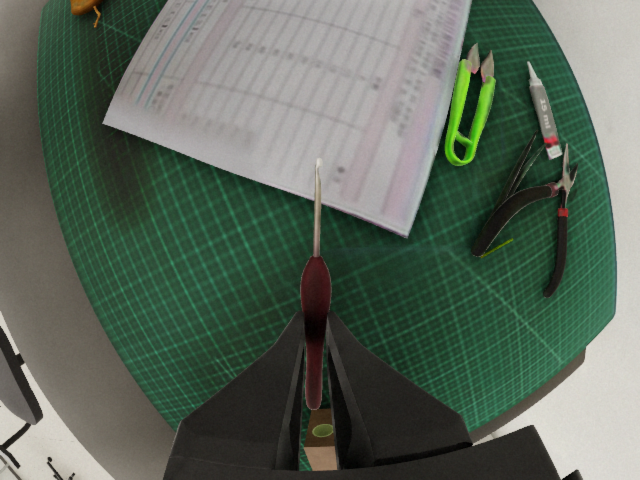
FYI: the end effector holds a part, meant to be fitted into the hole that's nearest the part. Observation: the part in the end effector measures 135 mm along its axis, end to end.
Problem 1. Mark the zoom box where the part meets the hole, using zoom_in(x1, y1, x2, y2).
zoom_in(260, 340, 380, 460)
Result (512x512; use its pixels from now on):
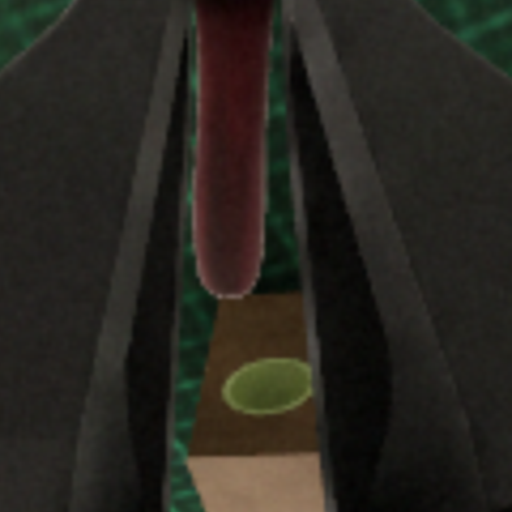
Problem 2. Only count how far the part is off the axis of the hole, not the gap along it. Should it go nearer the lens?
No
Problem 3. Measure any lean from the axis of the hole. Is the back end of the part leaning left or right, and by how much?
Right, 9°
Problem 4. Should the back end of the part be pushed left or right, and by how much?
Left, 9°
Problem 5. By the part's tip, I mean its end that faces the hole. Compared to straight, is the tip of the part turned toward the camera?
No
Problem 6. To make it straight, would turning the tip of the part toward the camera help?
Yes
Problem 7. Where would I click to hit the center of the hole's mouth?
(270, 385)
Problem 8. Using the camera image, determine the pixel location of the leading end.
(228, 287)
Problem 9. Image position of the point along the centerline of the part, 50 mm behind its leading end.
(233, 50)
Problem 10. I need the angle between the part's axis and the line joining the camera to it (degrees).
31°
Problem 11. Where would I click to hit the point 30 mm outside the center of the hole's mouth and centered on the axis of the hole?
(230, 248)
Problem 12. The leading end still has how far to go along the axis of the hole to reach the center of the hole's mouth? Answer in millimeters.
26.3 mm
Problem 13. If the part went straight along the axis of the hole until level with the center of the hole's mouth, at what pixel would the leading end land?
(264, 405)
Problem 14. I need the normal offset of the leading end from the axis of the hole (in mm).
4.2 mm
